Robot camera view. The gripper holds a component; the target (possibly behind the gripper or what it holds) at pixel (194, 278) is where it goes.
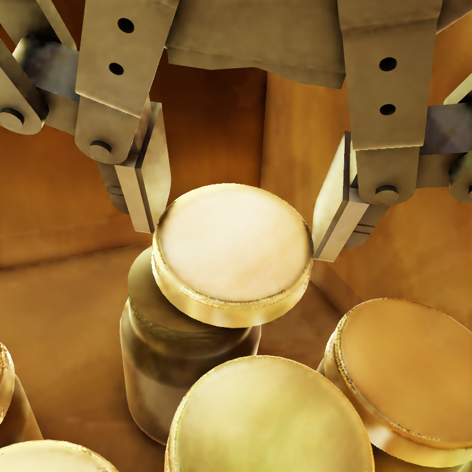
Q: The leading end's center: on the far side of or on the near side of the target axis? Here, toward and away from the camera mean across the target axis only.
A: Far side
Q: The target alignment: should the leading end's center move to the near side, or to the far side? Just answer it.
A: Near side
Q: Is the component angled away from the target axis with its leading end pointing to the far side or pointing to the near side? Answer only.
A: Far side
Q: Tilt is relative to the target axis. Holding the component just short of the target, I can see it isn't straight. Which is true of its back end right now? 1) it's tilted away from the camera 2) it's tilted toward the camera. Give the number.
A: 2
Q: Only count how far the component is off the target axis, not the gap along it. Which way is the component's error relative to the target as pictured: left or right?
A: Right
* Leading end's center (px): (231,258)
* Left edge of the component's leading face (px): (152,250)
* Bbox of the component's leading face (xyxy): [151, 201, 309, 329]
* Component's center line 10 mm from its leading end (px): (234,238)
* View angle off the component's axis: 38°
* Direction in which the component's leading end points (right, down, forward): [-0.09, 0.64, 0.76]
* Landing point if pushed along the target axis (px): (229,275)
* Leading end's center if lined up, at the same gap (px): (195,260)
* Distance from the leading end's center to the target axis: 12 mm
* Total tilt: 9°
